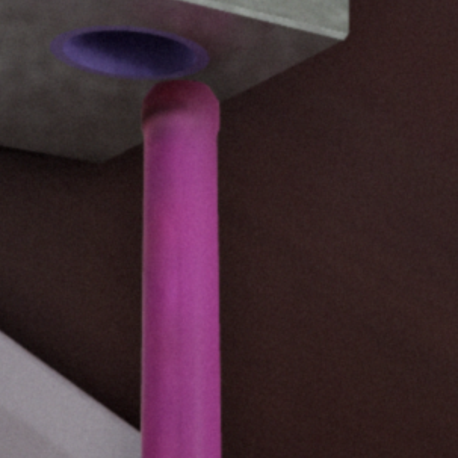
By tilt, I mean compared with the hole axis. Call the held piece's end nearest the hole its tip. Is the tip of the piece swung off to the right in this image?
No.
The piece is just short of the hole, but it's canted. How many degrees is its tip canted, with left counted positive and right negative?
+4°
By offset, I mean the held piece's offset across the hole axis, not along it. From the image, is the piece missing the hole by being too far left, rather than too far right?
No
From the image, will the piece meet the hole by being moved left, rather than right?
Yes
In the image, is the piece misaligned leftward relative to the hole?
No
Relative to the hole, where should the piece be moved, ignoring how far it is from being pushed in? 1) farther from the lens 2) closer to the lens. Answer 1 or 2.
2
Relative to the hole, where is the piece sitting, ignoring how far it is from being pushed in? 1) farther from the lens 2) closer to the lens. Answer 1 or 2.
1
